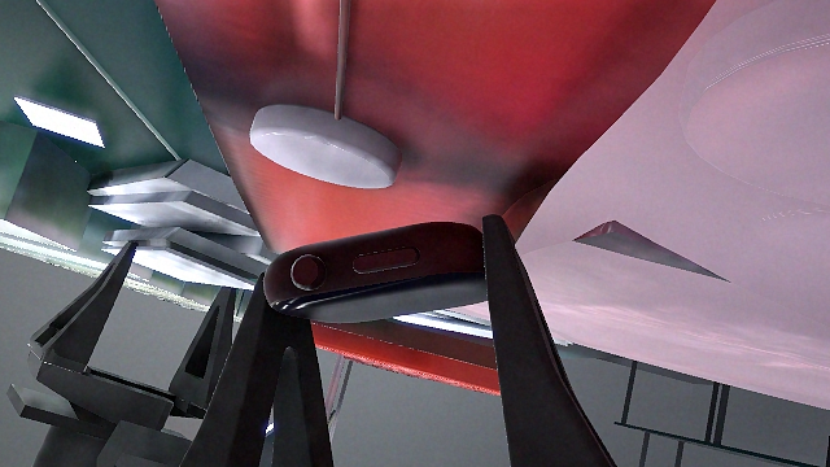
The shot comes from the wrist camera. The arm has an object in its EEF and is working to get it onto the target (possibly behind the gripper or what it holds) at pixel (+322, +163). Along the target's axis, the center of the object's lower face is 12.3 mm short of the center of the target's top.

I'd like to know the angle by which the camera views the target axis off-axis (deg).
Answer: 75

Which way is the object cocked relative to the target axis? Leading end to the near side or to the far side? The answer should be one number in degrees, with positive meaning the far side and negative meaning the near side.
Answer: 5

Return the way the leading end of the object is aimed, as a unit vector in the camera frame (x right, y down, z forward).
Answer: [-0.12, -0.97, 0.23]

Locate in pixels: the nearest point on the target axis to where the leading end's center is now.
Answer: (305, 222)

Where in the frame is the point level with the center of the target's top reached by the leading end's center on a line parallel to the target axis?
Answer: (403, 190)

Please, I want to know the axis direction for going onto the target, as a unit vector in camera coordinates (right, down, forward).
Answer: [0.25, -0.95, 0.20]

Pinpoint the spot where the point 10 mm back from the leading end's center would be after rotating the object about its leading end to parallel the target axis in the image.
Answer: (375, 296)

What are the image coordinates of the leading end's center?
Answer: (388, 248)

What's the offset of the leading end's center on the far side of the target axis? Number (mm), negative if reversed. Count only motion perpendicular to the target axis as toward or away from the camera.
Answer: 3

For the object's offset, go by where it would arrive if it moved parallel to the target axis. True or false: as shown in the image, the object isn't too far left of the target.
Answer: True

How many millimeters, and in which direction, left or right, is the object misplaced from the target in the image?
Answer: 17 mm, right

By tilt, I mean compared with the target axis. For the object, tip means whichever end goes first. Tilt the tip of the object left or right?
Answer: Right

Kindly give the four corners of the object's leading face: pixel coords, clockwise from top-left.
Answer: (255, 249), (465, 209), (500, 247), (332, 276)

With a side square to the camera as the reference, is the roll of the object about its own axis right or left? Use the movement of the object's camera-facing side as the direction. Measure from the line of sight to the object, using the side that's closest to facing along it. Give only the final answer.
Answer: left
